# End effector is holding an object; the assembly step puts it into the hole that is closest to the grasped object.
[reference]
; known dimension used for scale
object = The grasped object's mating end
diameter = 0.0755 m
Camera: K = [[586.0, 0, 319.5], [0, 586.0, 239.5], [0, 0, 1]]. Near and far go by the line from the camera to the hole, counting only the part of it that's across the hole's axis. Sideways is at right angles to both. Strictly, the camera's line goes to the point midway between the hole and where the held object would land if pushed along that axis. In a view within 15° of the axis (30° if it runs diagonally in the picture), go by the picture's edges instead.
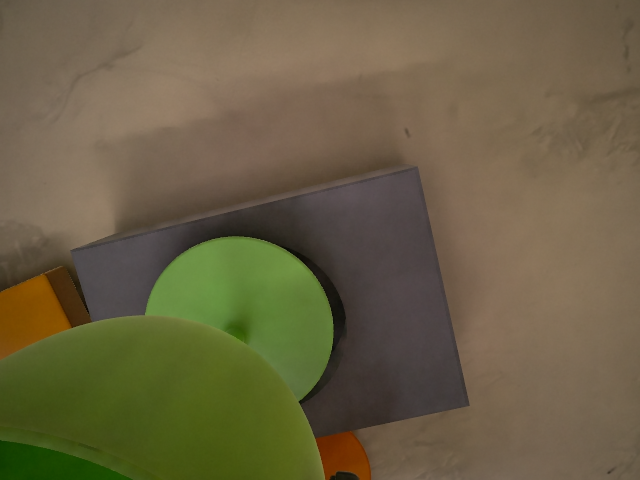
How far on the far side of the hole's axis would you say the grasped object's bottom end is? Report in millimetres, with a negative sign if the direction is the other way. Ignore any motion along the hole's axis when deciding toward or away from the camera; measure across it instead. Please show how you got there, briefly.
Leading end at (239, 329), hole at (258, 329)
Gap along the axis ≈ 21.1 mm
Pushed straight in, it lands at (247, 314)
Its miss has a component of 8.6 px toward the camera
Scale that way ≈ 2.2 px/mm
Offset = 8.6 / 2.2 = 3.9 mm
=> -3.9
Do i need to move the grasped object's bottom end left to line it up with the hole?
No
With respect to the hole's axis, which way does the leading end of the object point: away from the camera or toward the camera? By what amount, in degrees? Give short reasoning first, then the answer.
If it were straight, the object would be seen about 20° from end-on
It's seen about 20° from end-on
Its tail end leans 20 - 20 = 0°
=> 0 degrees
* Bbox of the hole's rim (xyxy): [169, 242, 346, 413]
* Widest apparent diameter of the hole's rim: 178 px
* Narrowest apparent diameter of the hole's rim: 169 px
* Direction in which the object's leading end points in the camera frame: [0.04, -0.15, 0.99]
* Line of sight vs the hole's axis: 19 degrees
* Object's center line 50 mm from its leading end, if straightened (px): (211, 377)
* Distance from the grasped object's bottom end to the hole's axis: 8.1 mm
